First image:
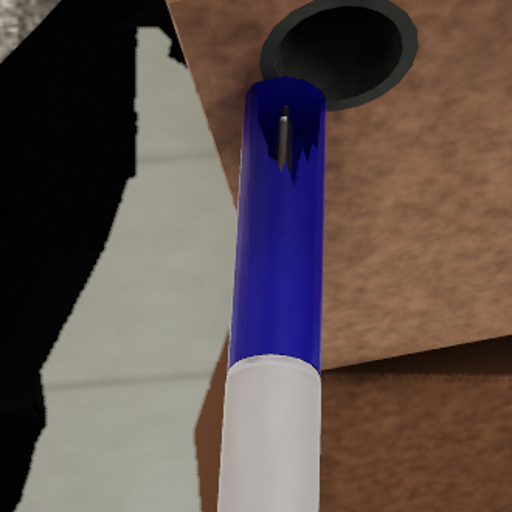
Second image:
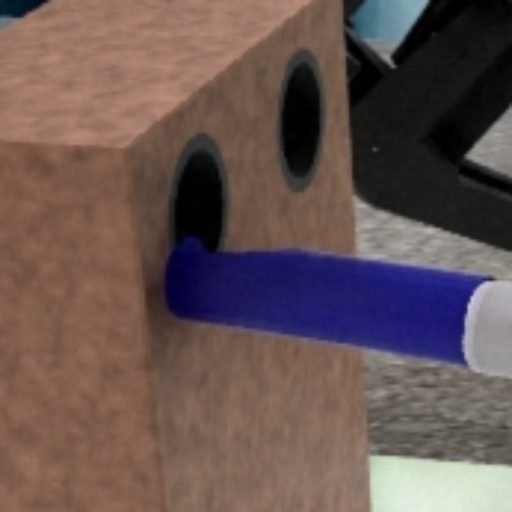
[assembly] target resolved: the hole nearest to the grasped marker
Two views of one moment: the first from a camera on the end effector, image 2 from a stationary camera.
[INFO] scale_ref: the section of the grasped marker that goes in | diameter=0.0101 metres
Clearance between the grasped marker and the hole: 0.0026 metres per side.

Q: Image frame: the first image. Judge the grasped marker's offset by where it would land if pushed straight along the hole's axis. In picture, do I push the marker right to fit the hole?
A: Yes
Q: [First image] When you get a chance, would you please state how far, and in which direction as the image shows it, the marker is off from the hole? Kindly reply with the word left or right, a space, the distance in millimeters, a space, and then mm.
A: left 7.4 mm
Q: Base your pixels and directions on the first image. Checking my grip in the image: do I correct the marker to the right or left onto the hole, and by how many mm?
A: Right, 7.4 mm
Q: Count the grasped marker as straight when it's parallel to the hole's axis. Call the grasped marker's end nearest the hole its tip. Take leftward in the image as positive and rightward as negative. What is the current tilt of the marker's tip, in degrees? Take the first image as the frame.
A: -9°
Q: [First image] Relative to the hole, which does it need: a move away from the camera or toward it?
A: toward
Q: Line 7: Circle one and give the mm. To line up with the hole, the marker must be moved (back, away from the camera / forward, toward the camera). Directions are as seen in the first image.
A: Forward, toward the camera, 5.1 mm
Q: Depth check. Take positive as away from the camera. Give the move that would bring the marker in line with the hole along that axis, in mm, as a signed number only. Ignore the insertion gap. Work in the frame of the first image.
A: -5.1
